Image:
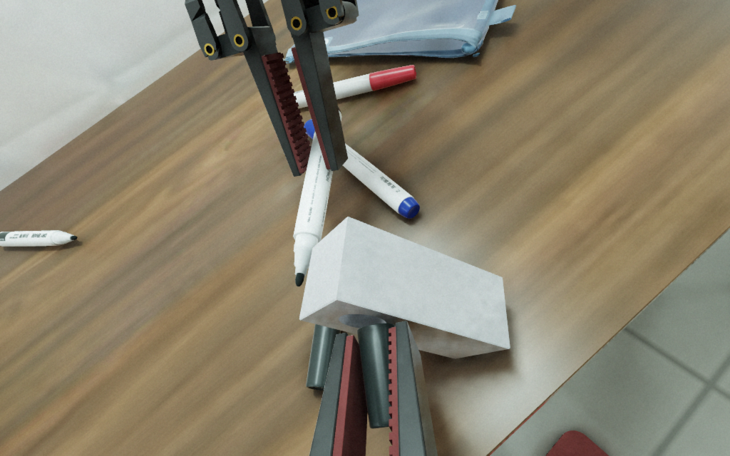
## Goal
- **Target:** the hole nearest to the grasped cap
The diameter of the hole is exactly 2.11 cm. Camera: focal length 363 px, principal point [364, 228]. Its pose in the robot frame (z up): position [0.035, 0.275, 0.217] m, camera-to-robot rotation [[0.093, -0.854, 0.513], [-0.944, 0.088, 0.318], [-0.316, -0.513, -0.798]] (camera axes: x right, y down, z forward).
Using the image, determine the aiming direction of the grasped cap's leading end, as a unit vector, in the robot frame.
[0.98, 0.18, 0.11]

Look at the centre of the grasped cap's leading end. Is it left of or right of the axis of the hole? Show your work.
Leading end at [376, 328], hole at [362, 321]
Gap along the axis ≈ 2.4 mm
Pushed straight in, it lands at [376, 322]
Its miss has a component of 14.2 px right
Scale that way ≈ 2.28 px/mm
Offset = 14.2 / 2.28 = 6.2 mm
So: right

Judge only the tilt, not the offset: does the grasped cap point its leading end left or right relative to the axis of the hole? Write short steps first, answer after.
Leading end at [376, 328]
30 mm back along its center line: [386, 404]
If it were straight, that would be at [370, 404]
The difference has a component of 16.1 px right
At about 2.55 px/mm, that's 16.1 / 2.55 = 6.3 mm
Its tail end leans asin(6.3 / 30) = 12° that way, so its leading end points left
So: left

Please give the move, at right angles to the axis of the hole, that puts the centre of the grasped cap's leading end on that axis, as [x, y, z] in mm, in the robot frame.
[0.0, 6.1, 1.5]

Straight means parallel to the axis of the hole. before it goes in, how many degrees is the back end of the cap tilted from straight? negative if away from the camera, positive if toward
-2°

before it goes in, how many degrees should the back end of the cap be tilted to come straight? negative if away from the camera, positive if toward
+2°
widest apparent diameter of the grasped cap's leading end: 39 px
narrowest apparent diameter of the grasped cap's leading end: 9 px
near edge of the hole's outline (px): [362, 314]
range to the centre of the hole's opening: 16.5 cm
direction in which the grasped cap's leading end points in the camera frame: [-0.12, -0.87, 0.47]
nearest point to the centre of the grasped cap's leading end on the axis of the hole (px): [361, 327]
